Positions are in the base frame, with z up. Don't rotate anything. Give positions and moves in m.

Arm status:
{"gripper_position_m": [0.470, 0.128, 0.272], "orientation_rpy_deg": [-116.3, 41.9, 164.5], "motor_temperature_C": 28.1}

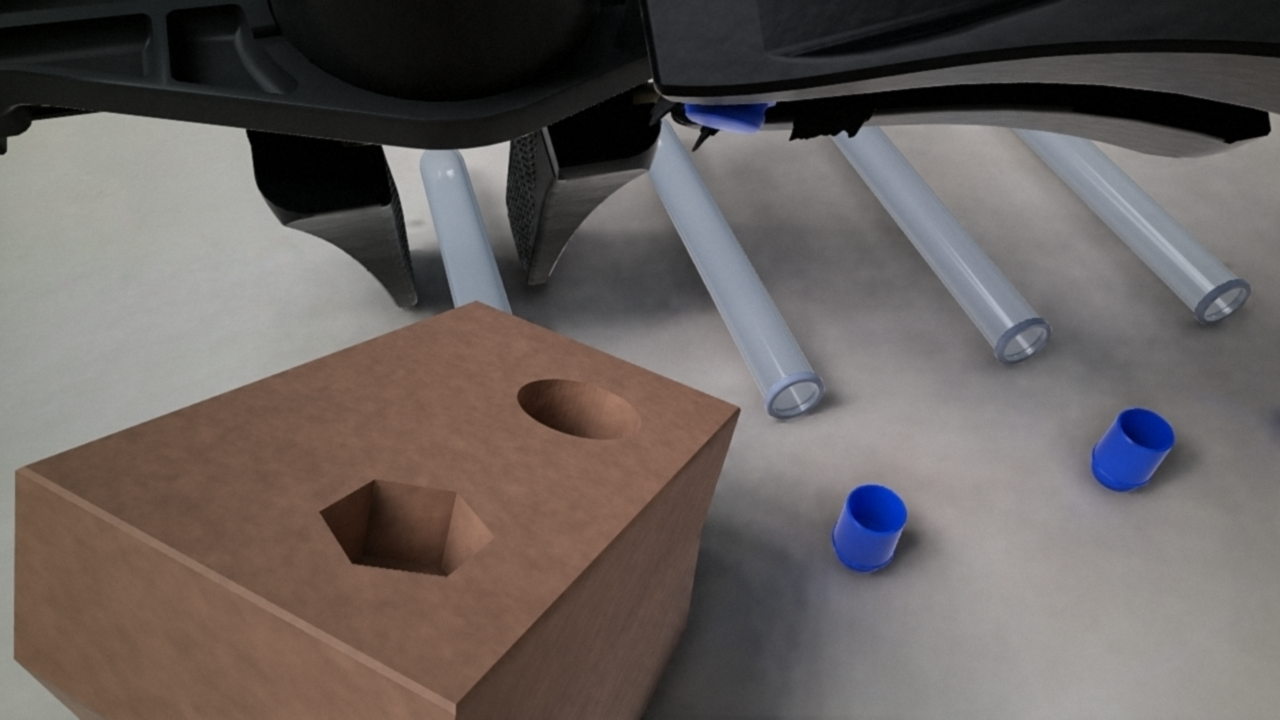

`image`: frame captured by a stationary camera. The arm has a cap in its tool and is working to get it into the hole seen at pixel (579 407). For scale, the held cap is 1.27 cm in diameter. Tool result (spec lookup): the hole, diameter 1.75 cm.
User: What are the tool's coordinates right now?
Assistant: [0.470, 0.128, 0.272]
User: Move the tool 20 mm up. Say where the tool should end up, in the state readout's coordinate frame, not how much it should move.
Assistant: [0.470, 0.128, 0.292]
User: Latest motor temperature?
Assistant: 28.1 C
